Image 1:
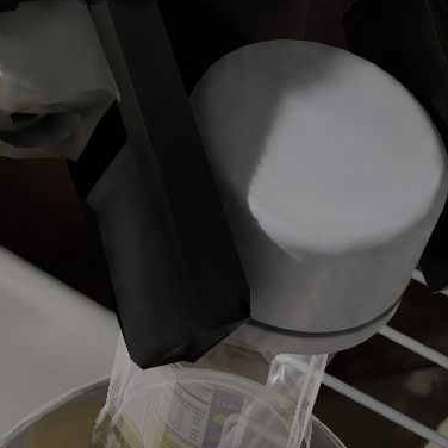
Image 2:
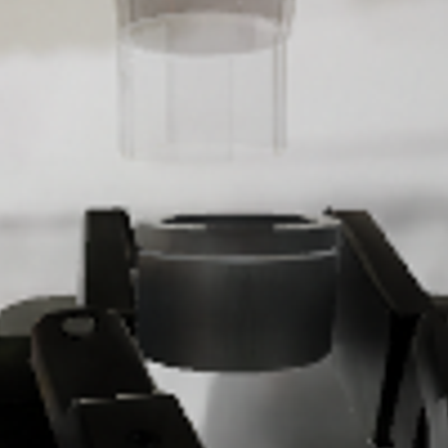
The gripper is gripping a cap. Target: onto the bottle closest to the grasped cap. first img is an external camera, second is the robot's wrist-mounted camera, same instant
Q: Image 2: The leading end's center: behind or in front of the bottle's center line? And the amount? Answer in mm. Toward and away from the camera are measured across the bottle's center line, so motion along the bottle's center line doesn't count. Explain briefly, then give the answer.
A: Image 2: leading end at [237, 219], bottle at [202, 155]
Image 1: leading end at [278, 243], bottle at [231, 316]
Let g be the gap along the axis, d the offset away from image 2's camera, and s the offset to the right in image 2
s ≈ 5.2 mm
In image 2 it looks 9.7 mm out along the axis: 0.99 g + 0.13 d = 9.7
In image 1 it looks 3.4 mm across the axis (right is positive): 0.69 d + 0.72 s = 3.4
Solving: g = 9.9 mm, d = -0.5 mm
Answer: 0.5 mm in front

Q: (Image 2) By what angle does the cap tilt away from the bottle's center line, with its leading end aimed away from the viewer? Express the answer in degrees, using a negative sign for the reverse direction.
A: -8
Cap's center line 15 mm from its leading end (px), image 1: [313, 164]
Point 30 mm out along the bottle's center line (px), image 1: [275, 134]
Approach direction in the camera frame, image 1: [-0.18, 0.73, 0.66]
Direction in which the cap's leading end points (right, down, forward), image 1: [-0.26, 0.63, 0.73]
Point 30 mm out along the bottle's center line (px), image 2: [202, 352]
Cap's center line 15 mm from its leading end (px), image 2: [237, 317]
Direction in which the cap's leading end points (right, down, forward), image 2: [-0.01, -0.99, -0.12]
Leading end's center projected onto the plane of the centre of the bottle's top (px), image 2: [237, 154]
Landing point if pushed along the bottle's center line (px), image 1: [264, 299]
